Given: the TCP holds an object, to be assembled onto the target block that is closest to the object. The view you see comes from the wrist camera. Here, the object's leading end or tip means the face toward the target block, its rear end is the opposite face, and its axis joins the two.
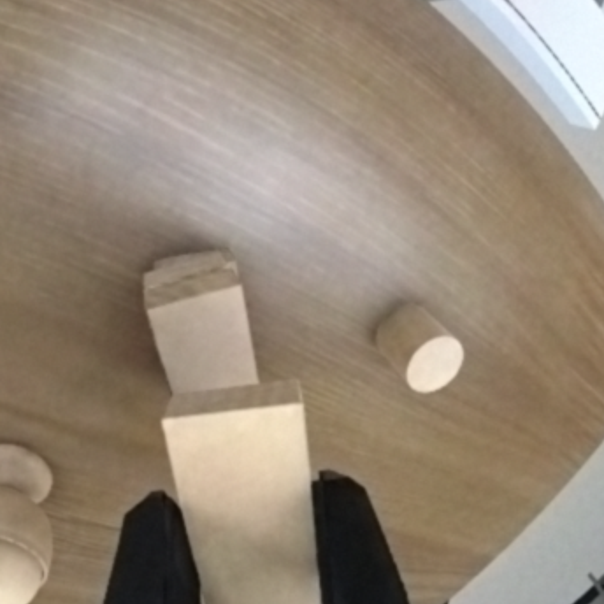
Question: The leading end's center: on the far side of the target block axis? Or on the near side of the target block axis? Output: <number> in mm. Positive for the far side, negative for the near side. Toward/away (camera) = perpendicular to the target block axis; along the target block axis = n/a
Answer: 5
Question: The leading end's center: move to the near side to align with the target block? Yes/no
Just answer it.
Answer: yes
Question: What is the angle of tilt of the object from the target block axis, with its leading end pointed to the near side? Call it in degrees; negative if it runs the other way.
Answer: -18
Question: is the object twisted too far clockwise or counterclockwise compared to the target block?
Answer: clockwise
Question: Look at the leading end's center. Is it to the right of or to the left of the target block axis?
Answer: right
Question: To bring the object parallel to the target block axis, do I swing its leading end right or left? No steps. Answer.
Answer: left
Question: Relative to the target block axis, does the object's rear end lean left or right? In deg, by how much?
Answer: 10° left
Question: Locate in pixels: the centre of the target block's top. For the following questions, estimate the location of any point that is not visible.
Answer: (212, 377)
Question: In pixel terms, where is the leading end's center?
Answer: (251, 495)
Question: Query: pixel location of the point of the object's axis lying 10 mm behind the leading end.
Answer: (250, 518)
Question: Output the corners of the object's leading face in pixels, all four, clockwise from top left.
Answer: (171, 393), (298, 377), (316, 575), (214, 584)
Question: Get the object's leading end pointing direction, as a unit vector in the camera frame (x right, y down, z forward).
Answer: [0.09, -0.31, 0.95]
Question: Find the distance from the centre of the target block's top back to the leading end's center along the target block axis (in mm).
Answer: 49
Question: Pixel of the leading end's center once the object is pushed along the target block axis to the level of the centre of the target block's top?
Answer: (219, 388)
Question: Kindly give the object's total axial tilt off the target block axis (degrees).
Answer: 20
